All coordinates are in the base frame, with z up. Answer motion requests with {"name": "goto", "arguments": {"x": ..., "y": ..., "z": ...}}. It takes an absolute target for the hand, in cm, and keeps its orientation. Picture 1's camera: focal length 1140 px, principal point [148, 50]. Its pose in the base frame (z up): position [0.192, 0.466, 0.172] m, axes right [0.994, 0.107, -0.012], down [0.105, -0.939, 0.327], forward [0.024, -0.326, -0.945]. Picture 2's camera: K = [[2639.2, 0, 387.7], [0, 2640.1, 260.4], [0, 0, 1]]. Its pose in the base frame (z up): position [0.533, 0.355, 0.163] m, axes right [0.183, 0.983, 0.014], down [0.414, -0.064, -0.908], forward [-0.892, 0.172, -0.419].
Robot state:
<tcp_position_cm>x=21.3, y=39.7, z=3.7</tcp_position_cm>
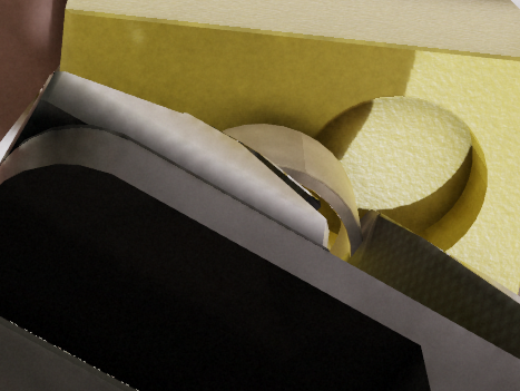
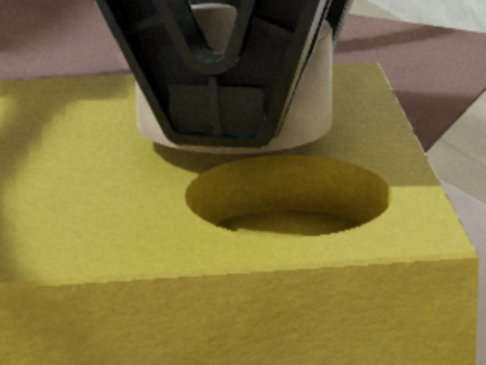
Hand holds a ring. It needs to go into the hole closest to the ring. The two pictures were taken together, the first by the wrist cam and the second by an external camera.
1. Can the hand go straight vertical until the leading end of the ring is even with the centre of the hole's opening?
{"name": "goto", "arguments": {"x": 21.3, "y": 39.7, "z": 3.4}}
